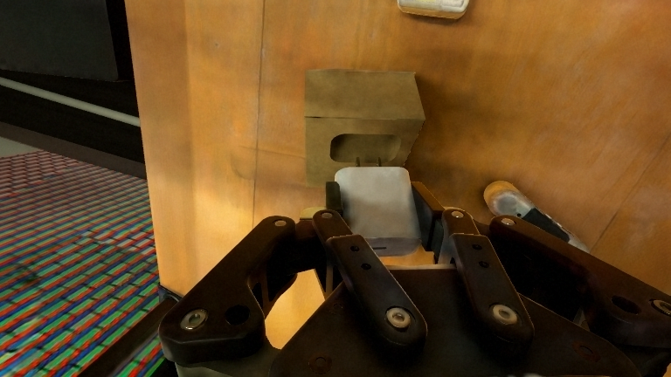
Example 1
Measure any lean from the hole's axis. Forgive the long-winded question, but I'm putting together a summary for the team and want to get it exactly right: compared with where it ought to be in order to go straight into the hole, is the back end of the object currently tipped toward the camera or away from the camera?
Toward
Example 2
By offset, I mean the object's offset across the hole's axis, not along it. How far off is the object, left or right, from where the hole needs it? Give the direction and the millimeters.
1 mm right
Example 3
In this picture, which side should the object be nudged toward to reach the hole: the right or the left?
It should be nudged toward the left.
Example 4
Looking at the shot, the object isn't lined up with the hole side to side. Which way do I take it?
Left
